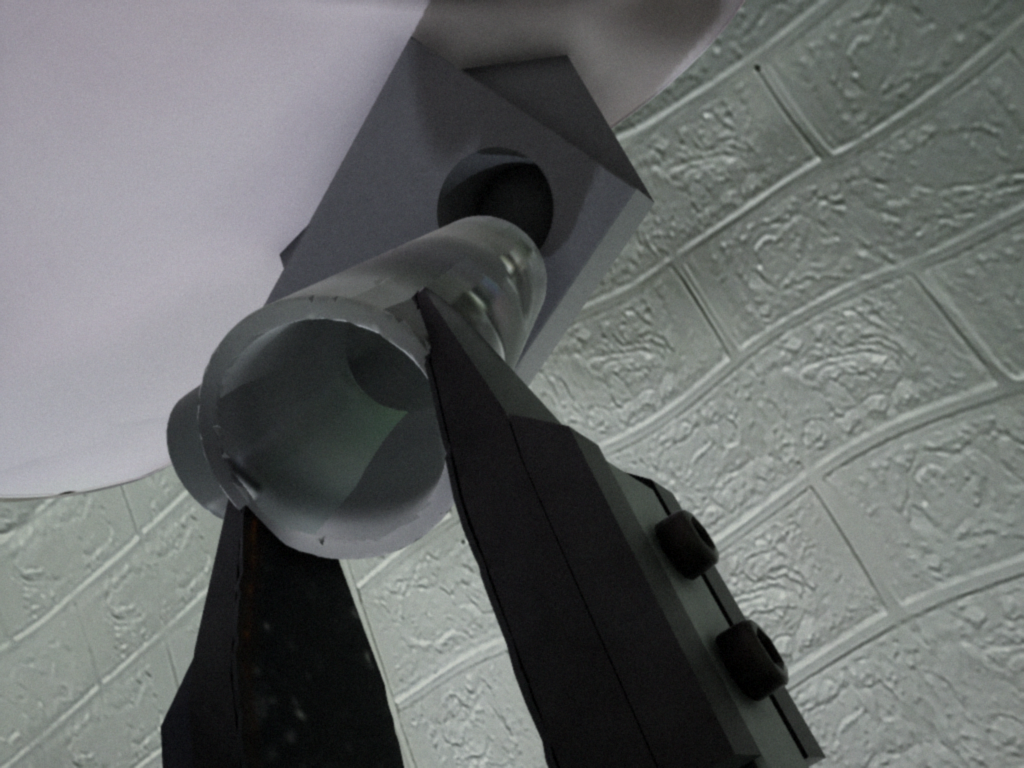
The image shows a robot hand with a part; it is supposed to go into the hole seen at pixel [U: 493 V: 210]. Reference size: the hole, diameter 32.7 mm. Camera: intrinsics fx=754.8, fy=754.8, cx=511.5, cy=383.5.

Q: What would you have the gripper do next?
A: Tilt the part's rear end 7.7° toward the top of the picture and 12.5° further from the camera, pivoting on its leading end. Shift the part 18 mm toward the top of the picture and 7 mm further from the camera. Then slide it straight in.
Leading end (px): [483, 280]
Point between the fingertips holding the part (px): [347, 369]
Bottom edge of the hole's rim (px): [484, 272]
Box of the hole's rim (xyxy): [437, 147, 552, 272]
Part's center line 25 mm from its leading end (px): [464, 299]
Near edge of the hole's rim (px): [552, 219]
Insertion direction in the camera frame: [0.31, -0.12, 0.94]
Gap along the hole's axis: 18 mm
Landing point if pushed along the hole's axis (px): [507, 281]
